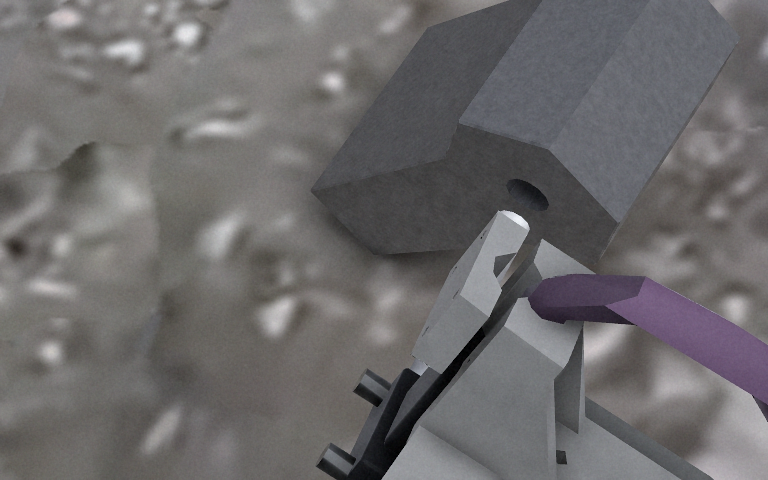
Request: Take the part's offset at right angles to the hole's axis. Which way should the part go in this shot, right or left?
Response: It should go left.

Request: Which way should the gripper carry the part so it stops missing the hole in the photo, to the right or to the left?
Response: It should carry it to the left.

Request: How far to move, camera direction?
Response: 1.6 mm away from the camera.

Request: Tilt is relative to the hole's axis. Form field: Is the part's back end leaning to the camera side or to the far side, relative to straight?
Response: The back end leans 5° to the camera side.

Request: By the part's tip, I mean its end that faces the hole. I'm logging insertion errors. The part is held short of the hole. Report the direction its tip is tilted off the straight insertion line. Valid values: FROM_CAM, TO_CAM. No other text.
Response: FROM_CAM

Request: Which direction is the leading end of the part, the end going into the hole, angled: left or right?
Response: left

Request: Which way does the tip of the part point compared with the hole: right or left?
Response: Left

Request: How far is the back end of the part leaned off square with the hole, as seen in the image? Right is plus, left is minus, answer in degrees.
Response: 4°
